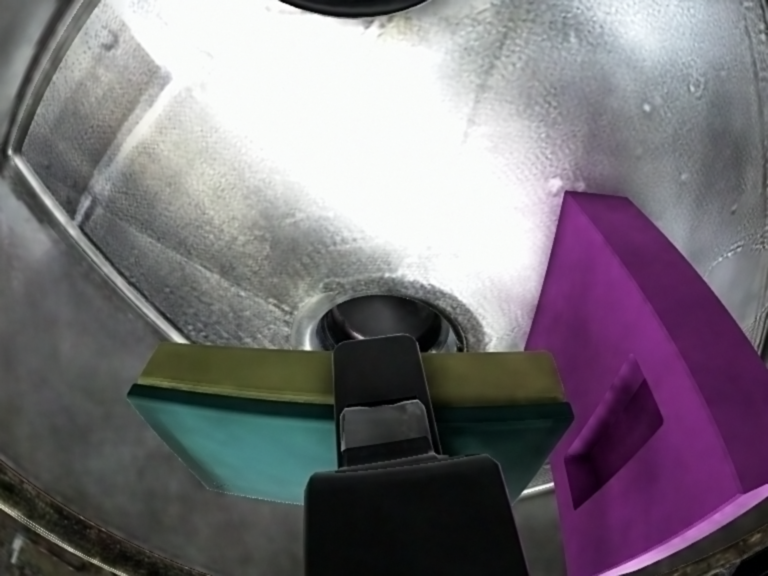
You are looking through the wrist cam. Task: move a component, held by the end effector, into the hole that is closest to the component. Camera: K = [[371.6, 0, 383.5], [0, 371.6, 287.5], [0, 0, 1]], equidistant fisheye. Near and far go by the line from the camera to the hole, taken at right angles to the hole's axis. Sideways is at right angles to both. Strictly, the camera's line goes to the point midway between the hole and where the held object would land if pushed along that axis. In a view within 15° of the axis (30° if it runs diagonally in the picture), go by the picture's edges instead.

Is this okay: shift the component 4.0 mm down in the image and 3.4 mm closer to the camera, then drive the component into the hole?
Yes. It's already straight, so go ahead.

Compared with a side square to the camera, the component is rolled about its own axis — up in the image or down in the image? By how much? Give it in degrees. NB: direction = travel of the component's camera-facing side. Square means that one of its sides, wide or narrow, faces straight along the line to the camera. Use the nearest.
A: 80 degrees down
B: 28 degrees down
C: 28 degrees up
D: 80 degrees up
C

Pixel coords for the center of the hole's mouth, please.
(602, 445)

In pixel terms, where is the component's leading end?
(533, 441)

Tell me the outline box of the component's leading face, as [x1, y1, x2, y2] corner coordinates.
[506, 346, 577, 509]

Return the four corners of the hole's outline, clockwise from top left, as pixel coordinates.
(631, 349), (664, 422), (574, 512), (563, 457)

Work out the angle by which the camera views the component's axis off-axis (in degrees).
71 degrees

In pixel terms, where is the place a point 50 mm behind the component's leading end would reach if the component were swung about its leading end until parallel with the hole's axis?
(385, 443)

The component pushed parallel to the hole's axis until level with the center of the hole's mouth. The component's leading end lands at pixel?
(597, 434)

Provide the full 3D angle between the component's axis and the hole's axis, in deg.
1 degree
